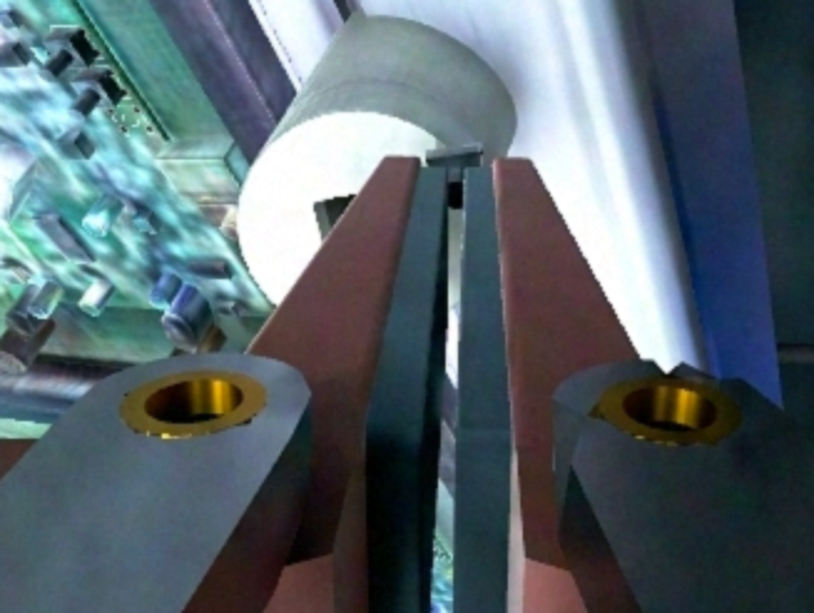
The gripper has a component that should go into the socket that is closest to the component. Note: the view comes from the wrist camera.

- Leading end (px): (458, 167)
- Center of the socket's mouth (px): (362, 231)
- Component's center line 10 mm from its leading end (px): (456, 193)
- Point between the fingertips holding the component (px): (455, 256)
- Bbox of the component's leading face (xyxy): [426, 141, 489, 193]
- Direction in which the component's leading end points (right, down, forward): [-0.01, -0.36, 0.93]
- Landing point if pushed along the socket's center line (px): (458, 164)
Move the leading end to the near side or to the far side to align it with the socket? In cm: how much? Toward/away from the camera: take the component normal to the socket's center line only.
1.06 cm to the far side
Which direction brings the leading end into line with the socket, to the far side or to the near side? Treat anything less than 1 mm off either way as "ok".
Far side
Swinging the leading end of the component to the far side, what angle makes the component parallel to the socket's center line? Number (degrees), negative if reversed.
-2
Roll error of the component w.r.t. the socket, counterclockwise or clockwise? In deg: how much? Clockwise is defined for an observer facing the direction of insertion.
1° clockwise
